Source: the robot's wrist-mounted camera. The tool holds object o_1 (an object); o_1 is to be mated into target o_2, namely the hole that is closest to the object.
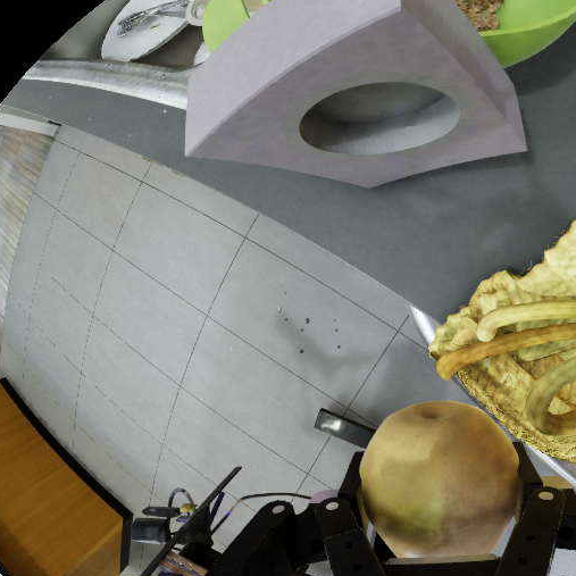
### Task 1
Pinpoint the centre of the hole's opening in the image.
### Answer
(379, 124)
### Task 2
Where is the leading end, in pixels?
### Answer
(432, 410)
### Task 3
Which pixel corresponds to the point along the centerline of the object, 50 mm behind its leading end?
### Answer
(442, 516)
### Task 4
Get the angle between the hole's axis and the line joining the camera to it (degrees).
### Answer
62 deg
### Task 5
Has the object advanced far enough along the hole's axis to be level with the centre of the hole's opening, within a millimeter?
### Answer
No
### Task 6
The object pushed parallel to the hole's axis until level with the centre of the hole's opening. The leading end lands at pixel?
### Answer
(397, 106)
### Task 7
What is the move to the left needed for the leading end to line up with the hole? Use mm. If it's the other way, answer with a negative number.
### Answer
7
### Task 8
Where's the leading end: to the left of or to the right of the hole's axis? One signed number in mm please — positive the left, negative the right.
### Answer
-7
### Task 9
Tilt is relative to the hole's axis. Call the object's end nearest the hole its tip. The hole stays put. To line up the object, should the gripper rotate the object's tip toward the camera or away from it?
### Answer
Rotate the tip 2° away from the camera.
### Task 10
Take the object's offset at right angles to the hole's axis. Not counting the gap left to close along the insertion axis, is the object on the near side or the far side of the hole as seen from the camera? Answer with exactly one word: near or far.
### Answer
near
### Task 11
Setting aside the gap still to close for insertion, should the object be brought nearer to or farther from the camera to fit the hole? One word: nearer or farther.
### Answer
farther
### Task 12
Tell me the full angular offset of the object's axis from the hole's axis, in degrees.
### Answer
2 deg
